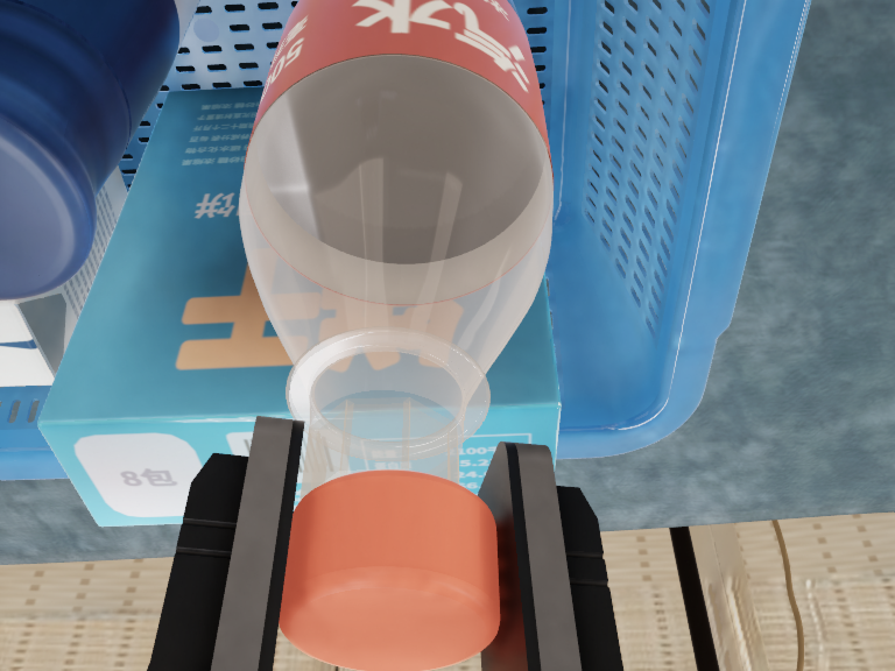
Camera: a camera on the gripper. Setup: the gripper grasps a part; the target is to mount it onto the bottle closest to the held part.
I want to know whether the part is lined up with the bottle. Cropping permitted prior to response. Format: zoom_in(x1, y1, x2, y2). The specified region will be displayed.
zoom_in(240, 340, 570, 670)
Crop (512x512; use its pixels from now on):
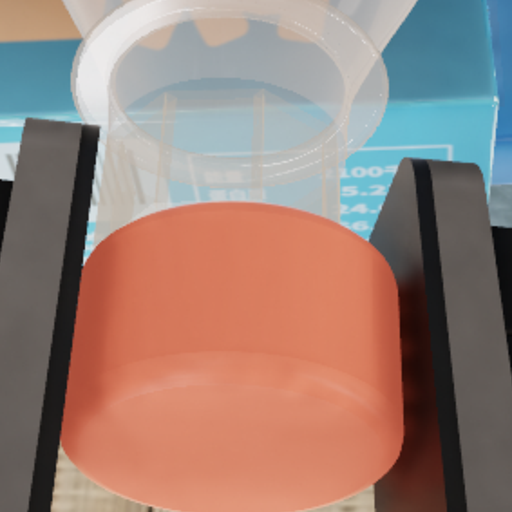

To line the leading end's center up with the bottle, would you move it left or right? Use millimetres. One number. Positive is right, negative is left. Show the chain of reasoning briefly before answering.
Leading end at [239, 282], bottle at [219, 271]
Gap along the axis ≈ 1.2 mm
Pushed straight on, it lands at [239, 271]
Its miss has a component of 20.0 px right
Scale that way ≈ 10.73 px/mm
Offset = 20.0 / 10.73 = 1.9 mm
Final answer: -1.9

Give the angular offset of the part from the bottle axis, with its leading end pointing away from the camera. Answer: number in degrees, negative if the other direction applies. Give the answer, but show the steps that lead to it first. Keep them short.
If it were straight, the part would be seen about 58° from end-on
It's seen about 59° from end-on
Its back end leans 59 - 58 = 1° farther from the camera, so its leading end points closer to the camera
Final answer: -1

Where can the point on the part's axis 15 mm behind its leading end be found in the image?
[231, 437]

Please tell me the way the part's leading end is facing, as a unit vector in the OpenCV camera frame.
[0.00, -0.73, 0.68]

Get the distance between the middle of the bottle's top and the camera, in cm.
12.9 cm

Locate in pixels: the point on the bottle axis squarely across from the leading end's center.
[219, 282]

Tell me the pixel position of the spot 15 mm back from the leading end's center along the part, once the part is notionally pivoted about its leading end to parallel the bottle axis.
[232, 436]
